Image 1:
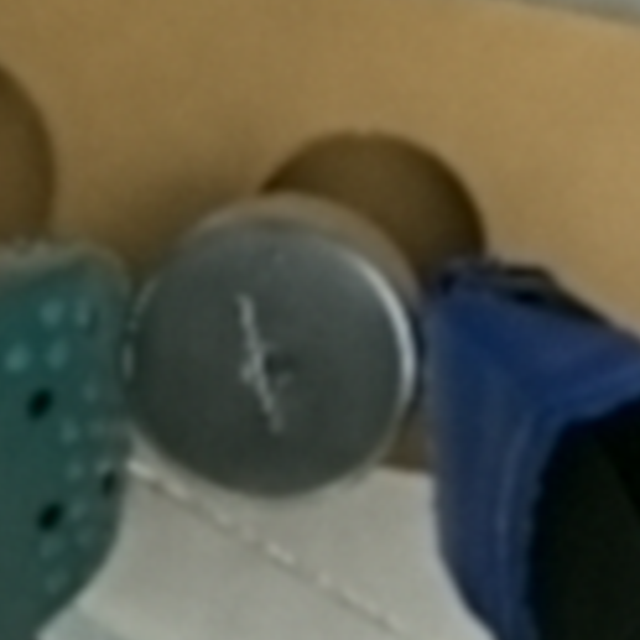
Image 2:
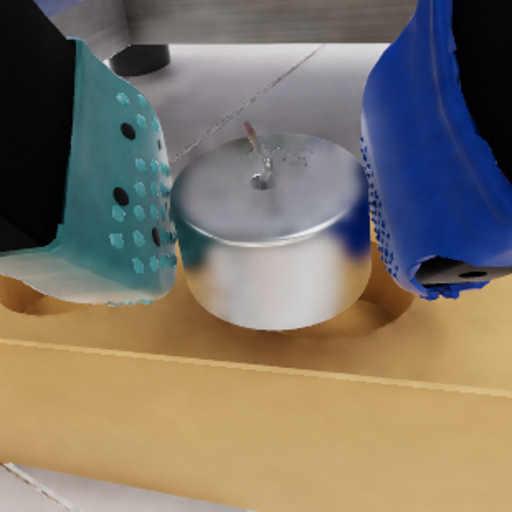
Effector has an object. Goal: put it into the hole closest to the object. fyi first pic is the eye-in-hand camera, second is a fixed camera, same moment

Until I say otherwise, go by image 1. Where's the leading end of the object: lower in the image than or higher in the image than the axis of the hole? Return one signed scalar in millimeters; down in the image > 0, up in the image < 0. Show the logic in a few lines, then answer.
Leading end at [288, 326], hole at [357, 262]
Gap along the axis ≈ 6.7 mm
Pushed straight in, it lands at [296, 319]
Its miss has a component of 57.3 px down in the image
Scale that way ≈ 10.42 px/mm
Offset = 57.3 / 10.42 = 5.5 mm
So: 5.5
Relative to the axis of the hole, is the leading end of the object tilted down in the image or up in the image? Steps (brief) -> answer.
Leading end at [288, 326]
20 mm back along its center line: [261, 382]
If it were straight, that would be at [261, 353]
The difference has a component of 29.1 px down in the image
At about 12.93 px/mm, that's 29.1 / 12.93 = 2.3 mm
Its tail end leans asin(2.3 / 20) = 7° that way, so its leading end points up in the image
So: up
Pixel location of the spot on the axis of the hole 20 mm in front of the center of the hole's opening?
[343, 276]
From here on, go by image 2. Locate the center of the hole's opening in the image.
[319, 280]
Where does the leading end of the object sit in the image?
[274, 268]
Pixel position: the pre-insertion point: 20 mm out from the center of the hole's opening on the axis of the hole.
[307, 160]
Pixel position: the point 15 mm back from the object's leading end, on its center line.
[263, 180]
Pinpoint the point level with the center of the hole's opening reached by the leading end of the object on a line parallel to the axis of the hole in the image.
[279, 306]
